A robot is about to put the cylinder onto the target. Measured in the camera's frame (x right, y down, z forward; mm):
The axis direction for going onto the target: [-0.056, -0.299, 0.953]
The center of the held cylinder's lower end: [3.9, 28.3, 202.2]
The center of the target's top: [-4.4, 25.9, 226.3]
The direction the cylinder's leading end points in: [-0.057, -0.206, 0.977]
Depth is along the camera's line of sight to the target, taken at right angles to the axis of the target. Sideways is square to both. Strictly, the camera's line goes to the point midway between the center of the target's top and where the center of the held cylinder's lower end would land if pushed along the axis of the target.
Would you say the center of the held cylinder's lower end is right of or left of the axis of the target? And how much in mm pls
right, 7.5 mm

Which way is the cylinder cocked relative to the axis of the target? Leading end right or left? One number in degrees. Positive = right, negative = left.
-1

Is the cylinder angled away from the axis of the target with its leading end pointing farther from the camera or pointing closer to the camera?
farther

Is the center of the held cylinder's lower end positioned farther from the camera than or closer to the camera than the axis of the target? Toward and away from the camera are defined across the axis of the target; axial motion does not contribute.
closer
